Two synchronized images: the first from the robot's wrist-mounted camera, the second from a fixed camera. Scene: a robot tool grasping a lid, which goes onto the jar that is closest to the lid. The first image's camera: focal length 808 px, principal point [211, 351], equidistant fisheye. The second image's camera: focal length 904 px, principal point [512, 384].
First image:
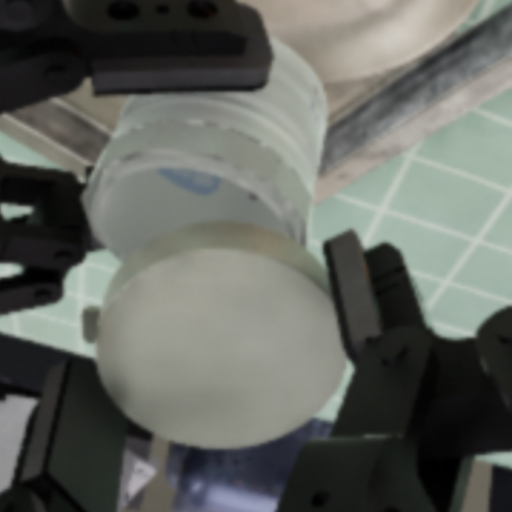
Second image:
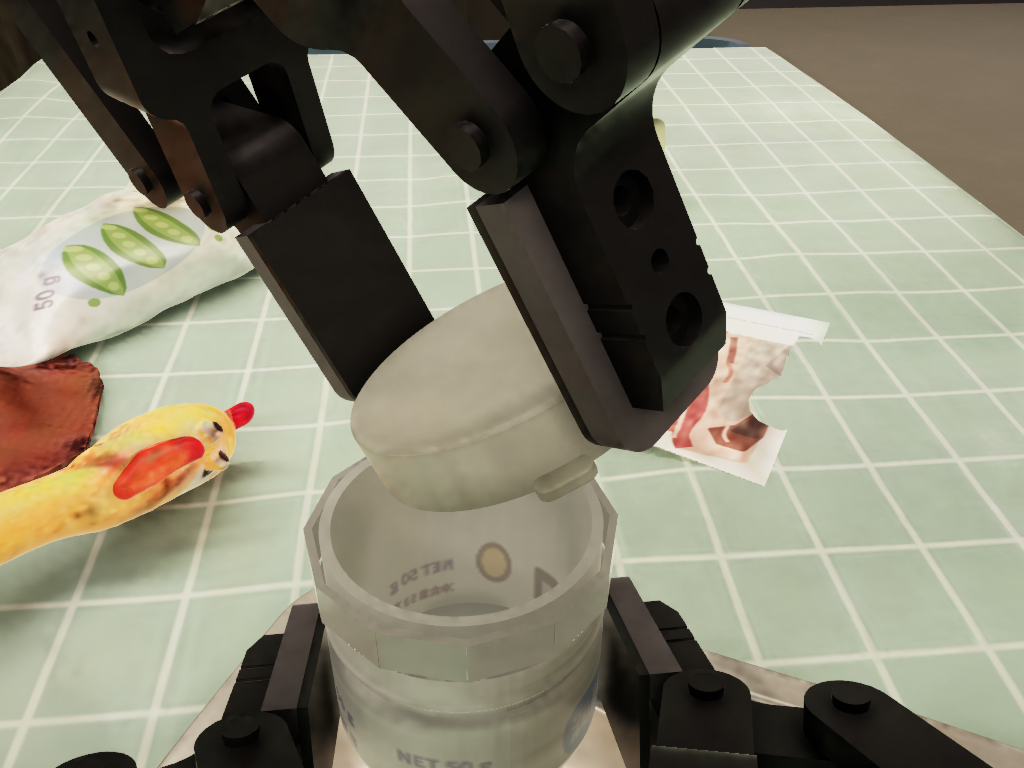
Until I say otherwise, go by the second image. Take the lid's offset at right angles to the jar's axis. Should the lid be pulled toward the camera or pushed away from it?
pulled

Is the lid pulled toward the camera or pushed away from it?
pushed

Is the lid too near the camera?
No

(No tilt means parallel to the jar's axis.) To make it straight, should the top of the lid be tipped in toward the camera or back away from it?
It should be tipped 8 degrees in toward the camera.

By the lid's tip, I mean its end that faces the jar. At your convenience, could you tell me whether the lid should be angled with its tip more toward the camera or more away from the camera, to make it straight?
Away

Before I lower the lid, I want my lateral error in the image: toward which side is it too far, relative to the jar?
The right.

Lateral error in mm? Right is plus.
10.8 mm

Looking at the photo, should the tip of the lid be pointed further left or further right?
It should be pointed further left.

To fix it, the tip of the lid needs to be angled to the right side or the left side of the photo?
It needs to be angled to the left side.

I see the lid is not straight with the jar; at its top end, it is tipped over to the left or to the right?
It is tipped to the left.
